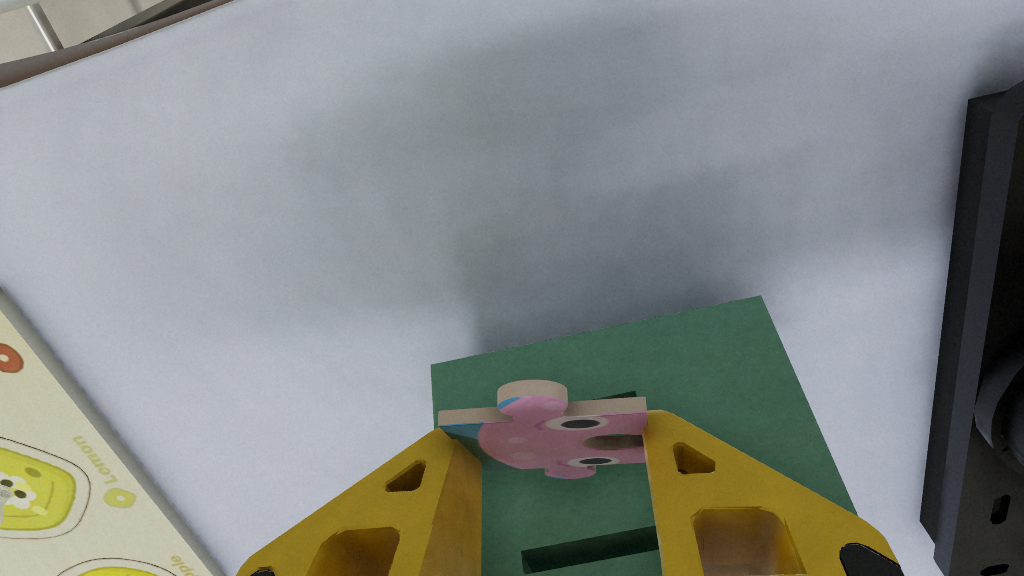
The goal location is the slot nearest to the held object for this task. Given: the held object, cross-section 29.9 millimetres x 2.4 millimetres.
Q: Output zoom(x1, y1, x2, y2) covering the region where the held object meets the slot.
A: zoom(310, 66, 820, 576)
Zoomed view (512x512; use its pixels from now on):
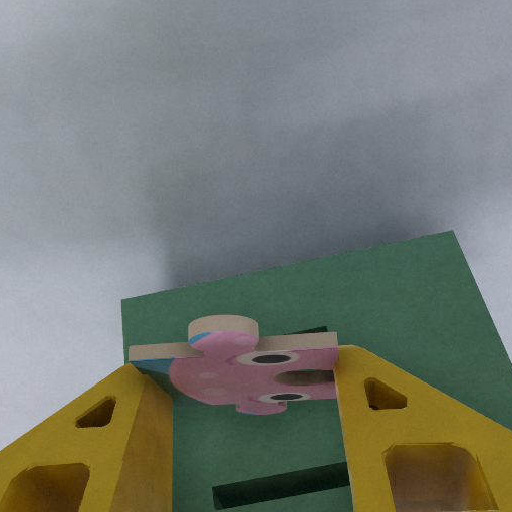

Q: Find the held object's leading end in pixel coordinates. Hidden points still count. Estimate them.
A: x=264, y=408

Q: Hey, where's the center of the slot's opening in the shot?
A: x=288, y=484

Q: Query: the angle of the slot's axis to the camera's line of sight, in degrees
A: 19.1

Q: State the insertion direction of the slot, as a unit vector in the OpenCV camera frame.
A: [0.19, 0.61, 0.77]

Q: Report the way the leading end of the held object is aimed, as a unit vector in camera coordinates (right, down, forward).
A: [0.19, 0.44, 0.88]

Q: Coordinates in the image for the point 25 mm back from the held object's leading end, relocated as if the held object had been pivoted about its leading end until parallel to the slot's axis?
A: x=244, y=344

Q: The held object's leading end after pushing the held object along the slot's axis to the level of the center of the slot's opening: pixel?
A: x=278, y=455

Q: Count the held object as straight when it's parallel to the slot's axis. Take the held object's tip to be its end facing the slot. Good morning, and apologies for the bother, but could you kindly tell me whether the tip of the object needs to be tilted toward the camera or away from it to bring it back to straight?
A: Toward

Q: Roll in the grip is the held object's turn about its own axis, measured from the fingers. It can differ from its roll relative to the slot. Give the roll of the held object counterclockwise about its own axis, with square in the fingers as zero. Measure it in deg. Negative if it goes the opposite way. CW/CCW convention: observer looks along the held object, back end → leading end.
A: -0.6

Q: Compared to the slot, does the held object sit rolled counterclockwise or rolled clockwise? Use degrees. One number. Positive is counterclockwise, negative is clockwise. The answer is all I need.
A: -8.6

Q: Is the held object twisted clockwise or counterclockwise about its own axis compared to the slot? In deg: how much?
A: 8.6° clockwise

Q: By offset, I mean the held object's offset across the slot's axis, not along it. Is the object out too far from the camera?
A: Yes

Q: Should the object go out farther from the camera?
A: No

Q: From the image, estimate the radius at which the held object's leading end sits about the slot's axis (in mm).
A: 7
